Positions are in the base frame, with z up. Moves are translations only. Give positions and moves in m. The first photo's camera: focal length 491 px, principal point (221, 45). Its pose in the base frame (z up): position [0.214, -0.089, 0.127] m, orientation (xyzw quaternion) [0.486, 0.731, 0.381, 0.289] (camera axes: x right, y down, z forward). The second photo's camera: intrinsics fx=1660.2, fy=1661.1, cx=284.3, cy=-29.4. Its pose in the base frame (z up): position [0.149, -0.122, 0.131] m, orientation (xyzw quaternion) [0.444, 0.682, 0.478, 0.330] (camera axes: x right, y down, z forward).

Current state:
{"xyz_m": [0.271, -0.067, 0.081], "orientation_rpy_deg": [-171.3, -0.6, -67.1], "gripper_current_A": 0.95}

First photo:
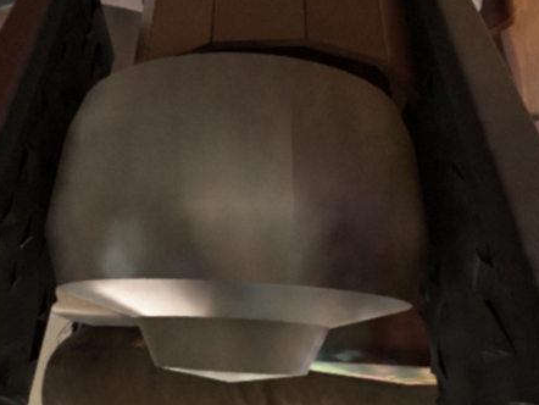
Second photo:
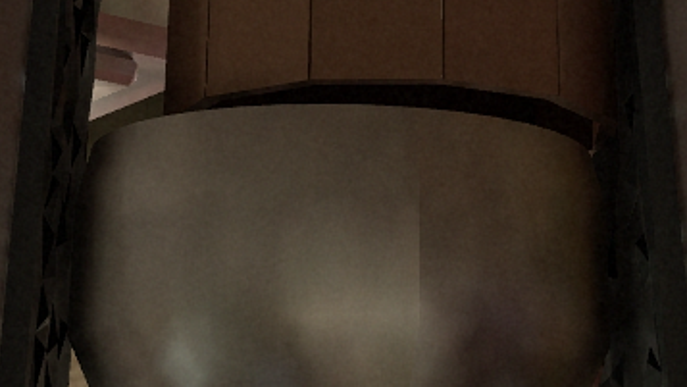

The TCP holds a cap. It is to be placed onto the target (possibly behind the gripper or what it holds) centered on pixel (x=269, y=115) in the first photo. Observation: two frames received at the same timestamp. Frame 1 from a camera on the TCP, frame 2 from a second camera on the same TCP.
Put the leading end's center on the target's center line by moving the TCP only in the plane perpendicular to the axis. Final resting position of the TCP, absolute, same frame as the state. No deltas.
[0.268, -0.064, 0.081]
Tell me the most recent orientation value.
[-171.3, -0.6, -67.1]
